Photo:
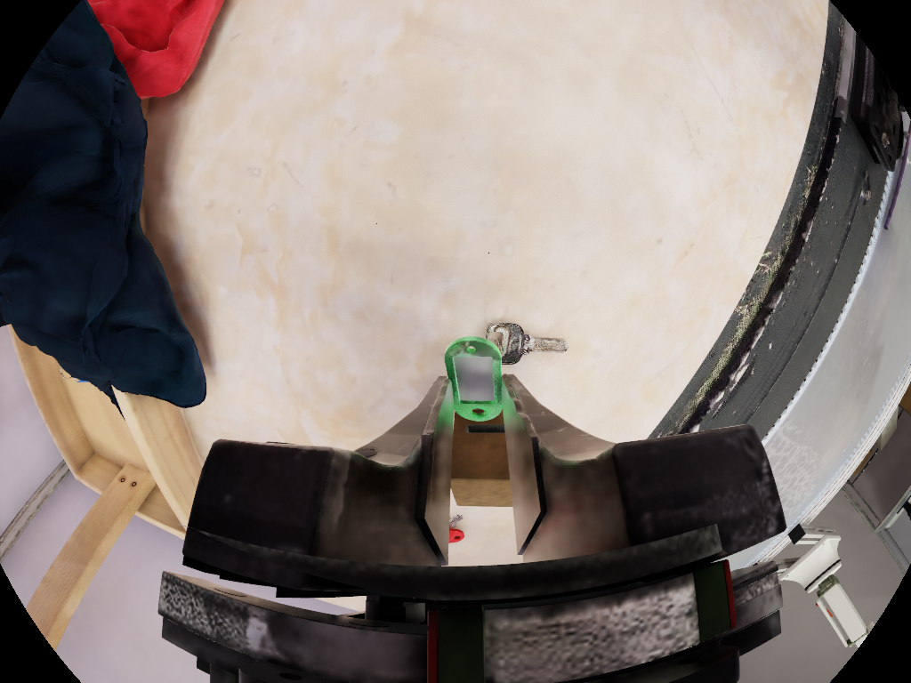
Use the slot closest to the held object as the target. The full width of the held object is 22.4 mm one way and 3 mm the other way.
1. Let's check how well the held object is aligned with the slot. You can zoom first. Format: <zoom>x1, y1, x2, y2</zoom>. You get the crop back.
<zoom>400, 310, 550, 460</zoom>
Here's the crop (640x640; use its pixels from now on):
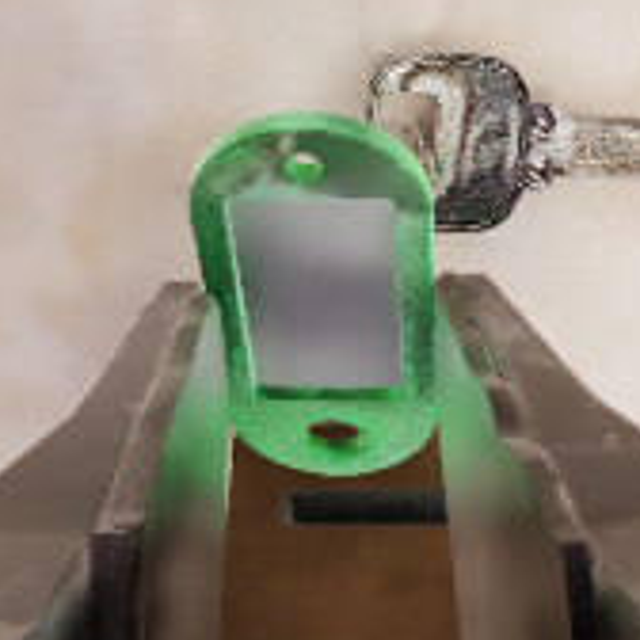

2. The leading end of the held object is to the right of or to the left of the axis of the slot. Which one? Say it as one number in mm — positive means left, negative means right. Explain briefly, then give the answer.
Leading end at (337, 466), slot at (389, 507)
Gap along the axis ≈ 16.1 mm
Pushed straight in, it lands at (345, 540)
Its miss has a component of 46.1 px left
Scale that way ≈ 8.52 px/mm
Offset = 46.1 / 8.52 = 5.4 mm
Final answer: 5.4

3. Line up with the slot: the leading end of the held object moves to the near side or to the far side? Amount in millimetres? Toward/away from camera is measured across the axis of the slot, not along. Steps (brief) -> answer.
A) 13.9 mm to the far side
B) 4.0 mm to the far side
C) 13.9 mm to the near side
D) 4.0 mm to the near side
Leading end at (337, 466), slot at (389, 507)
Gap along the axis ≈ 16.1 mm
Pushed straight in, it lands at (345, 540)
Its miss has a component of 28.9 px to the near side
Scale that way ≈ 7.24 px/mm
Offset = 28.9 / 7.24 = 4.0 mm
Final answer: B

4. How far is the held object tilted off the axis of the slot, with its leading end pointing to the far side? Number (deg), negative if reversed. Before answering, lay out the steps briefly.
If it were straight, the held object would be seen about 33° from end-on
It's seen about 37° from end-on
Its tail end leans 37 - 33 = 4° to the far side, so its leading end points to the near side
Final answer: -4

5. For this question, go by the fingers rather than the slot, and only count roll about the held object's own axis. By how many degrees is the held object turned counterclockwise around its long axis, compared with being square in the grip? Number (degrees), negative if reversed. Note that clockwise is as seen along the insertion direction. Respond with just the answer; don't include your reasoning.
-7

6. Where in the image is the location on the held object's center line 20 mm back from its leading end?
(324, 345)

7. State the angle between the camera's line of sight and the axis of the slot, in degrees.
31

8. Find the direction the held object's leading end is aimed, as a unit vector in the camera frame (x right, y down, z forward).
[0.11, 0.76, 0.64]

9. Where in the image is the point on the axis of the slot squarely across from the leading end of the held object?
(384, 432)

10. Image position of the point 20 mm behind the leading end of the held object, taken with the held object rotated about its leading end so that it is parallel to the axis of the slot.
(324, 356)
